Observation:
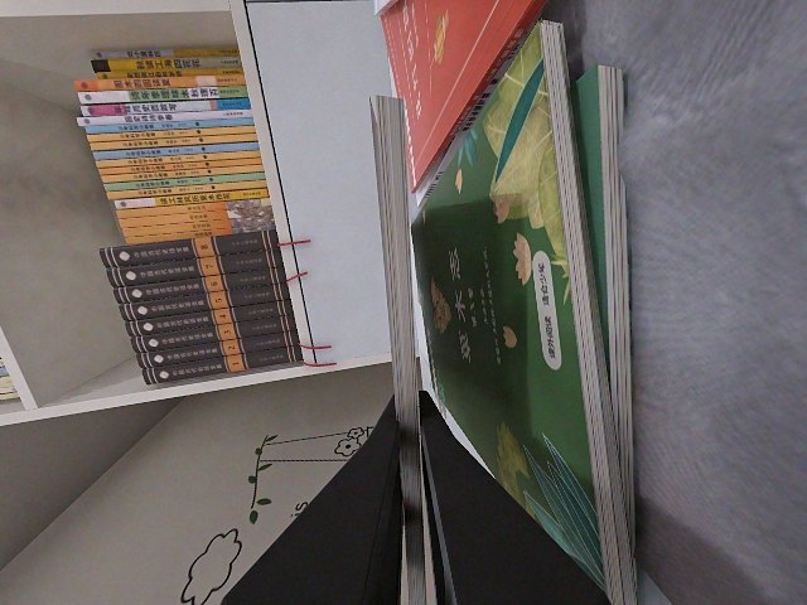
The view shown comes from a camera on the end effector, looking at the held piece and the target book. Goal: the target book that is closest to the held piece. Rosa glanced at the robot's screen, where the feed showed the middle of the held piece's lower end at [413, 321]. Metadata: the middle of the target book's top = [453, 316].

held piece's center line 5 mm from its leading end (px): [406, 322]
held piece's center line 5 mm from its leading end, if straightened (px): [406, 322]
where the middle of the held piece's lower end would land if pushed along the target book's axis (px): [449, 316]

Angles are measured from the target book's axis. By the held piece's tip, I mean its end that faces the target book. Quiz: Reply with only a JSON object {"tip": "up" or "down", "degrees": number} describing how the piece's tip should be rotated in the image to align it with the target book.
{"tip": "up", "degrees": 6}

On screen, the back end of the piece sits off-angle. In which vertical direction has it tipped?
Up

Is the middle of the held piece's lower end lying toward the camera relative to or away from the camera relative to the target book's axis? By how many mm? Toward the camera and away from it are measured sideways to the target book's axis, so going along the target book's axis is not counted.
Hard to tell from this view: somewhere between 2.0 mm away and 15.0 mm away. I'd look again from closer, or from another side.

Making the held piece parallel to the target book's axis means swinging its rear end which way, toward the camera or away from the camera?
toward

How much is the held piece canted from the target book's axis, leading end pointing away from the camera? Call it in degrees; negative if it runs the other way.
-8

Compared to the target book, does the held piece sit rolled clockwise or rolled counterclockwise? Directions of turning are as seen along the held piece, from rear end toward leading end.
clockwise

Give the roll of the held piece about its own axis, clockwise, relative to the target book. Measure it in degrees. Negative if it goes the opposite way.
+8
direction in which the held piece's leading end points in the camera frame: [1.00, -0.05, -0.03]

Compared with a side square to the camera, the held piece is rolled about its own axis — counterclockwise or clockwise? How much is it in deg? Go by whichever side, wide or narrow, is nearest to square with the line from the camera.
clockwise, 14 degrees
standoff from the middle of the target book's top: 24.7 mm
